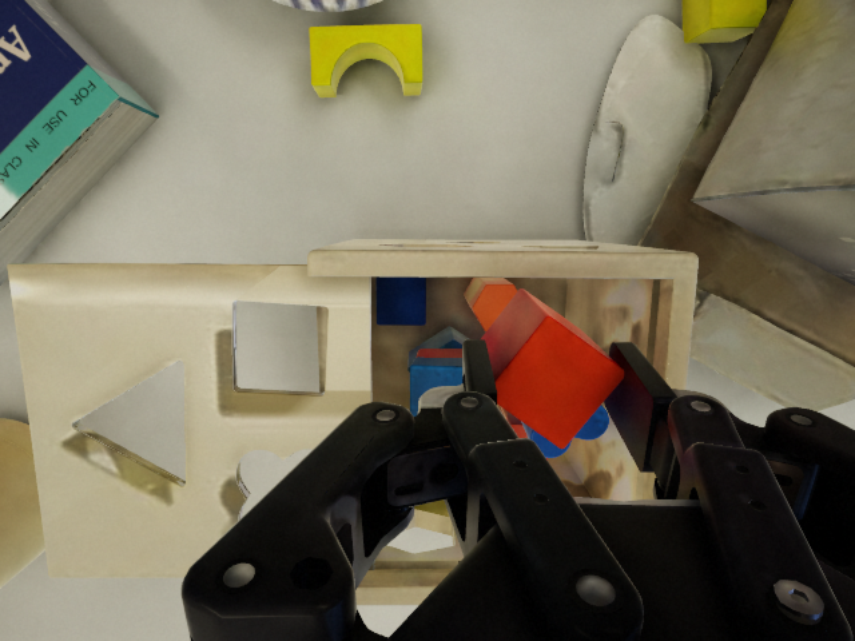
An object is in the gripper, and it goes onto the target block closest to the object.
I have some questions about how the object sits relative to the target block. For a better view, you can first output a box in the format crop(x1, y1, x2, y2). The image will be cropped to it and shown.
crop(460, 260, 620, 420)
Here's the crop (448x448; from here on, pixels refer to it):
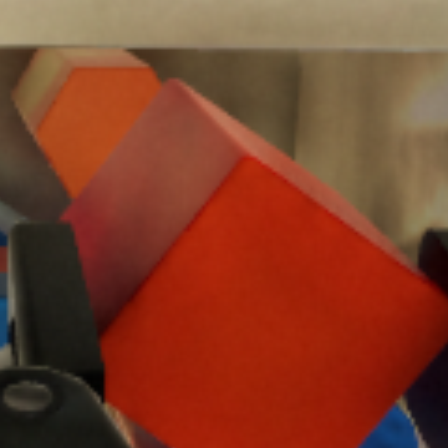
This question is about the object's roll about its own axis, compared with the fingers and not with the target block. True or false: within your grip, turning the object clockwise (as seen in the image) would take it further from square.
True
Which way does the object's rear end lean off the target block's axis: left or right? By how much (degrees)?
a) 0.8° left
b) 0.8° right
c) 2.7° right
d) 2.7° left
d
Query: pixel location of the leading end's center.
(189, 216)
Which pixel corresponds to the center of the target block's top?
(111, 133)
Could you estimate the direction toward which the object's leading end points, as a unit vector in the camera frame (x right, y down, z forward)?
[0.03, -0.19, 0.98]
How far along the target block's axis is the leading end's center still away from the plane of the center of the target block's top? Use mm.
Hard to tell from nearly end-on: about 42 to 71 mm. A look from the side would settle it.
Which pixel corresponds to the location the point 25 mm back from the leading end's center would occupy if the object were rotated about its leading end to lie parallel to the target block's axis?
(229, 259)
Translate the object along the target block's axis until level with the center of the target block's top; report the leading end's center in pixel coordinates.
(116, 140)
